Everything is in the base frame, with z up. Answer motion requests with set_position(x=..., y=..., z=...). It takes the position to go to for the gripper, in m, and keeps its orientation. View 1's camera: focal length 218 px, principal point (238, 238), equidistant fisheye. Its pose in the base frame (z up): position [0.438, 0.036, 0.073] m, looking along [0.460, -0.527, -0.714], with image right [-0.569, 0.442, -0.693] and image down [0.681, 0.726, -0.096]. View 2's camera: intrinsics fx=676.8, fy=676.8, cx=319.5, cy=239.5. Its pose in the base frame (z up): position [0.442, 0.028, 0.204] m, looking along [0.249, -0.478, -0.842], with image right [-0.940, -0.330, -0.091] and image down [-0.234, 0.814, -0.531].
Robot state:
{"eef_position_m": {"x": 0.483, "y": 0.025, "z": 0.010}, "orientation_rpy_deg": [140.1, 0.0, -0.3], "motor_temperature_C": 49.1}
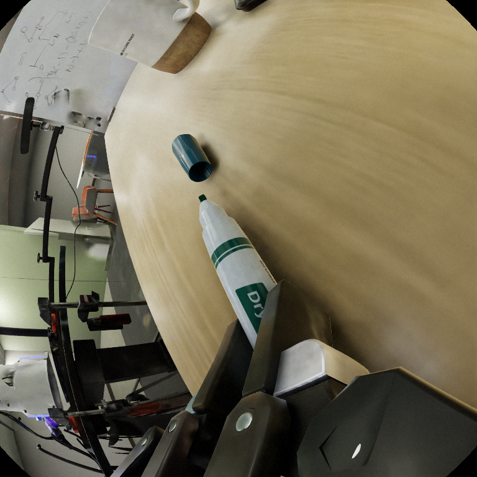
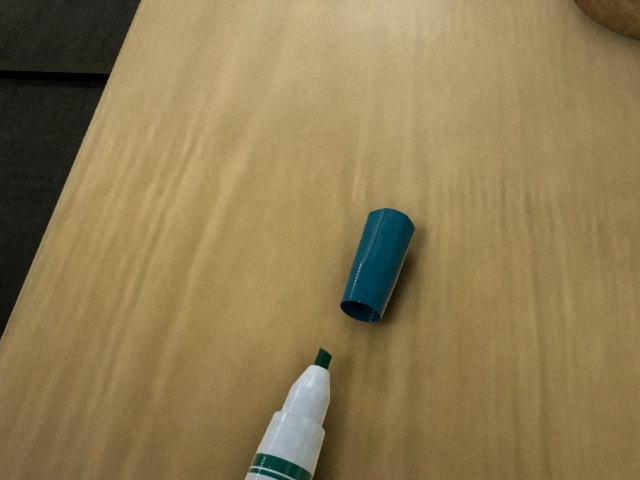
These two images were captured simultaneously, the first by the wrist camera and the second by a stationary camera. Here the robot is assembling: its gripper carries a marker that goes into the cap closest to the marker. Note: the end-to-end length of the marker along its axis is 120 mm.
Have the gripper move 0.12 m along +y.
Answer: set_position(x=0.483, y=0.145, z=0.010)

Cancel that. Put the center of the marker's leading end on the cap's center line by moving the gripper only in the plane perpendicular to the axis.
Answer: set_position(x=0.477, y=0.025, z=0.008)
